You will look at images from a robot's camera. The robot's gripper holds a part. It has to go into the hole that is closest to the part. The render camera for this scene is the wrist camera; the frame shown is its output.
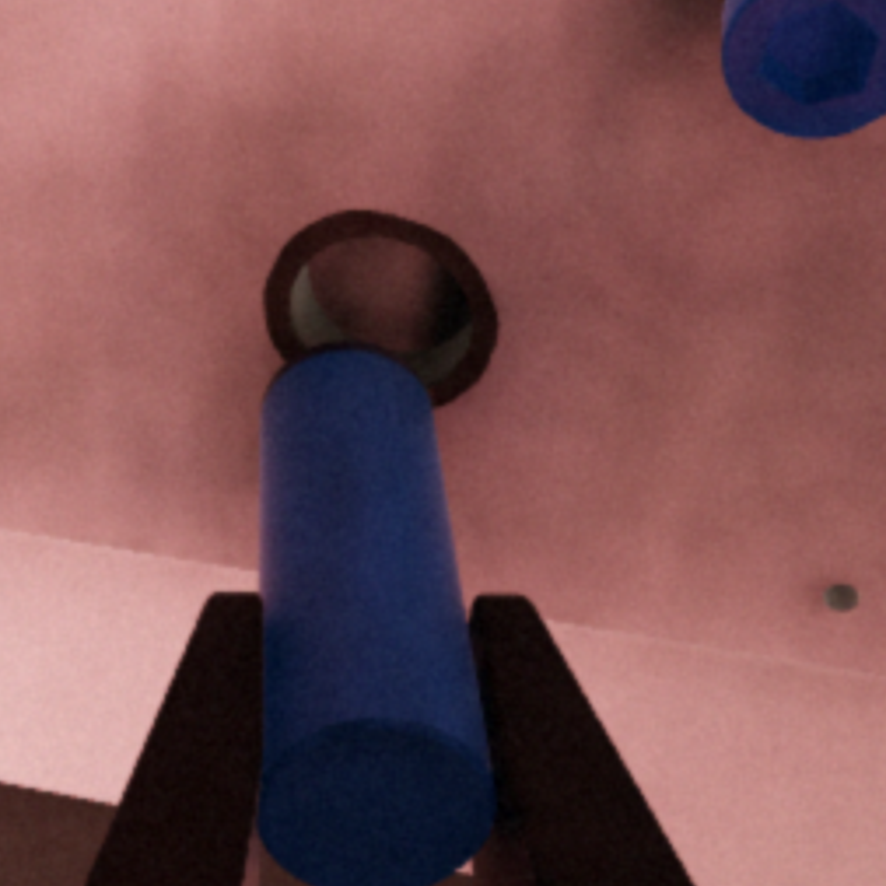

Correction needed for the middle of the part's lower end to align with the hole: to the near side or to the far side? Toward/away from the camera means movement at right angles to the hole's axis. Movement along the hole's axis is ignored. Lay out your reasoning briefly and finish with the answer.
Leading end at (345, 412), hole at (379, 318)
Gap along the axis ≈ 3.1 mm
Pushed straight in, it lands at (352, 393)
Its miss has a component of 80.0 px to the far side
Scale that way ≈ 8.84 px/mm
Offset = 80.0 / 8.84 = 9.0 mm
Final answer: near side
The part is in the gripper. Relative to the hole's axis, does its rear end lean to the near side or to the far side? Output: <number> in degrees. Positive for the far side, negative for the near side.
-6
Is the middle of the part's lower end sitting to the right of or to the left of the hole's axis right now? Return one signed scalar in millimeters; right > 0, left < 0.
-0.1
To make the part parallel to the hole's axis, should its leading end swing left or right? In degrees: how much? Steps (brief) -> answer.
Leading end at (345, 412)
30 mm back along its center line: (360, 622)
If it were straight, that would be at (269, 629)
The difference has a component of 83.3 px right
At about 13.01 px/mm, that's 83.3 / 13.01 = 6.4 mm
Its rear end leans asin(6.4 / 30) = 12° that way, so its leading end points left
Final answer: right, 12°
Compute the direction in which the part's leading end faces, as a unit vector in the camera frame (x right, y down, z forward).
[-0.02, -0.42, 0.91]
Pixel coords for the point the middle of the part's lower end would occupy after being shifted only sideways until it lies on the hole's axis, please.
(373, 336)
